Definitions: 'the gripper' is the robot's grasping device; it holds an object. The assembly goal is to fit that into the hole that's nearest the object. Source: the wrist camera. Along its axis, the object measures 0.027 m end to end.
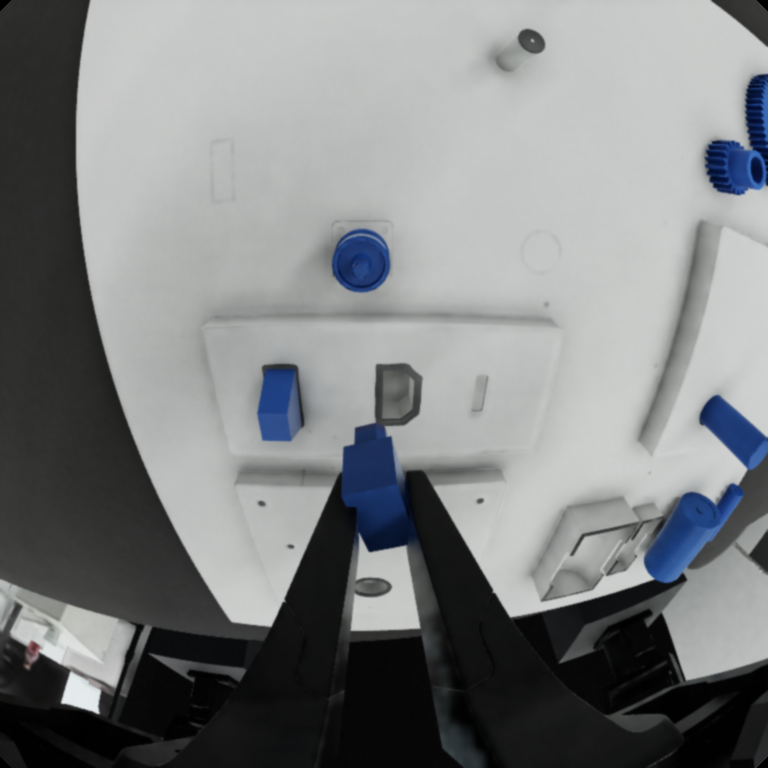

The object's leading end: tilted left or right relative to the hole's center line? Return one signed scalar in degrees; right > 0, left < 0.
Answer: -1
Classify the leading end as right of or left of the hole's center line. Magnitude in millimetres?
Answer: Left, 7.8 mm
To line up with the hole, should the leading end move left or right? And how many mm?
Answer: Right, 7.8 mm
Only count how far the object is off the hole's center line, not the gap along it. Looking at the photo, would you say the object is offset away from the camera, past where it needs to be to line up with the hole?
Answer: Yes
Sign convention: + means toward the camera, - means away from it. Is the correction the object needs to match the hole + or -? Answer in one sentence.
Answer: The correction is +.
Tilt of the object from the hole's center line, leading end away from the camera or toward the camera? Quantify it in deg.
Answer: 0 deg
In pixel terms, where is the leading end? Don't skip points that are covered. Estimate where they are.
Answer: (376, 447)
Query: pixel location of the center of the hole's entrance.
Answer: (398, 396)
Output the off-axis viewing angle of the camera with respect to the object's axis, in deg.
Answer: 38 deg
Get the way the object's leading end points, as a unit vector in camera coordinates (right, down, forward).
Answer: [-0.06, -0.48, 0.88]
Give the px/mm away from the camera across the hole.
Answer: 2.7
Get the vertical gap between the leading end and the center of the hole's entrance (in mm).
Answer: 21.9 mm
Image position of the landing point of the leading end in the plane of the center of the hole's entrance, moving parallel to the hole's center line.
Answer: (374, 406)
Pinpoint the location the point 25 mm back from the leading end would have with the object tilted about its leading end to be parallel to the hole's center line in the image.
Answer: (380, 516)
